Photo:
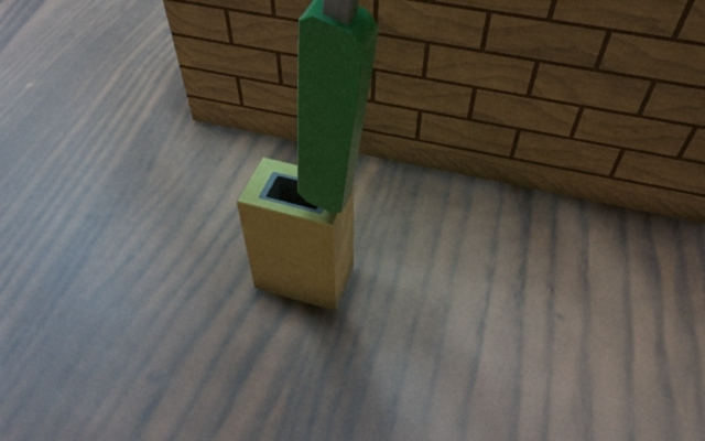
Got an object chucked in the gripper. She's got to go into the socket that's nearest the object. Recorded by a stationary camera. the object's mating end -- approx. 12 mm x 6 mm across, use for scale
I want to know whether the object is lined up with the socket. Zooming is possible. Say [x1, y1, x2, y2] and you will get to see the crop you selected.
[170, 60, 450, 340]
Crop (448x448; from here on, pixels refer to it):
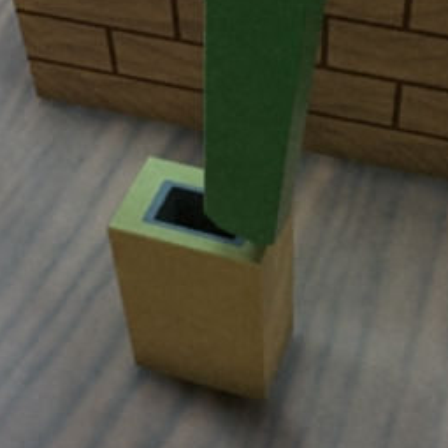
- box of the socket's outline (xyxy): [152, 185, 251, 240]

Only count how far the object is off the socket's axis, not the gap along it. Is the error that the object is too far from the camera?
No

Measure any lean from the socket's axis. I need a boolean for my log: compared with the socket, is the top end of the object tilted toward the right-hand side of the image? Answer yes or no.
yes

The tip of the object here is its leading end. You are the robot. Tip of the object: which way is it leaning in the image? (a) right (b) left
b
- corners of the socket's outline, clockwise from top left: (171, 185), (251, 204), (234, 240), (152, 219)
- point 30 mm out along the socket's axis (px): (188, 67)
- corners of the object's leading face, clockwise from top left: (226, 193), (283, 220), (266, 250), (208, 223)

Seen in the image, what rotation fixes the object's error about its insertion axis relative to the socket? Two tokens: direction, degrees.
anticlockwise 8

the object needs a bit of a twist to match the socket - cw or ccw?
ccw
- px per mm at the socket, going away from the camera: 4.6

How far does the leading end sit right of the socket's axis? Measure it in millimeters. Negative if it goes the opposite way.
6.8

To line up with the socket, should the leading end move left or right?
left
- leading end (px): (246, 221)
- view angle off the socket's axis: 42°
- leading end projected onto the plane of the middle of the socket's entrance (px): (247, 244)
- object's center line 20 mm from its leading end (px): (252, 151)

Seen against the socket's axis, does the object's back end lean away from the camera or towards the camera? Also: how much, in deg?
13° towards

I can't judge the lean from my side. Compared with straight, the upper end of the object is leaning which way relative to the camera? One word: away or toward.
toward
